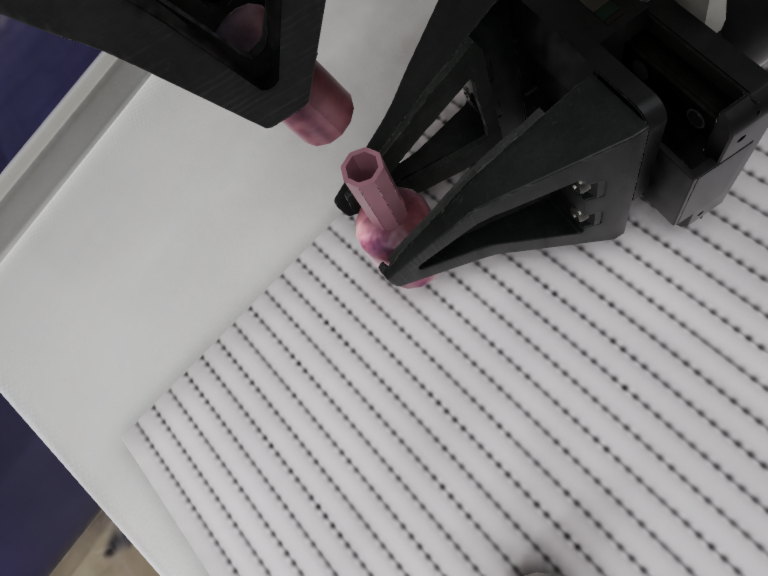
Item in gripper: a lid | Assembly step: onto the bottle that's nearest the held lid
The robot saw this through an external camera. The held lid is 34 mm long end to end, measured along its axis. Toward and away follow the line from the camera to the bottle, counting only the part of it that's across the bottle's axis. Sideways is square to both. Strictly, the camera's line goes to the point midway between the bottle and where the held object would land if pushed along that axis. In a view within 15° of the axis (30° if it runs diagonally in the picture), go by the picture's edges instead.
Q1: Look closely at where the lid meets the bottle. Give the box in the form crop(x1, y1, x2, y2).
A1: crop(170, 0, 480, 310)
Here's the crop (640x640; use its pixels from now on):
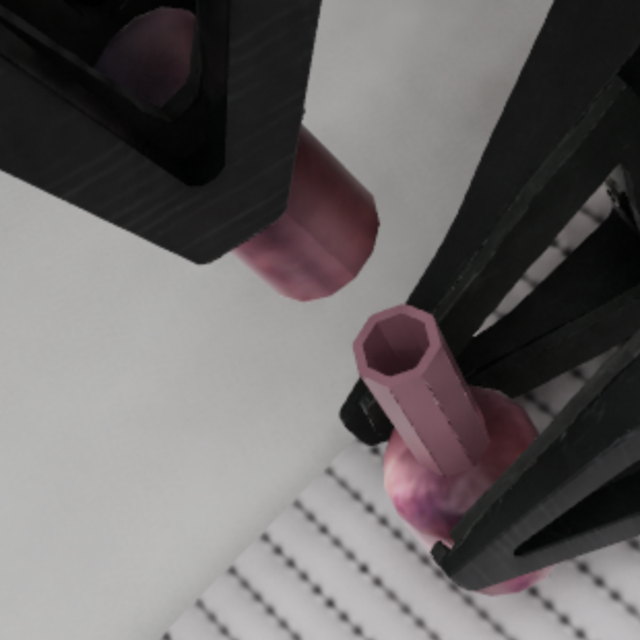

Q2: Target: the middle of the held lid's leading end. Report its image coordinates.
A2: [323, 242]

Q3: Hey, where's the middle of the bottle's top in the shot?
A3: [396, 344]

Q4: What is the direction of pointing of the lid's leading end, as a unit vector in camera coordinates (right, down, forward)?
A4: [0.42, 0.20, 0.89]

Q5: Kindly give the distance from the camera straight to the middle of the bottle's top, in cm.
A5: 14.8 cm

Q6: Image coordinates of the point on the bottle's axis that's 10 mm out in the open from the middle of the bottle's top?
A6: [371, 302]

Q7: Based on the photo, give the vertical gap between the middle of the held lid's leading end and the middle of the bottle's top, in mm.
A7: 15 mm

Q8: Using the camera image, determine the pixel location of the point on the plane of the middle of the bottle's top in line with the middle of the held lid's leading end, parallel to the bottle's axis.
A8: [365, 311]

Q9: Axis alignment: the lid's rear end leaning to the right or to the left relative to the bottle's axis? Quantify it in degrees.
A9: Left, 11°

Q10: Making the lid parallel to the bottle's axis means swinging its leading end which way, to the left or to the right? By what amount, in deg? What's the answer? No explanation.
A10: Left, 11°

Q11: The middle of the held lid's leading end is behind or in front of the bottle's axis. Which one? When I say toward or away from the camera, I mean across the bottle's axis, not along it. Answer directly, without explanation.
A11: Behind

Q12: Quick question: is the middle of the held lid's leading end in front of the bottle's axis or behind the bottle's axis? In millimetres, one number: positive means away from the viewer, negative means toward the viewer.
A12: +7
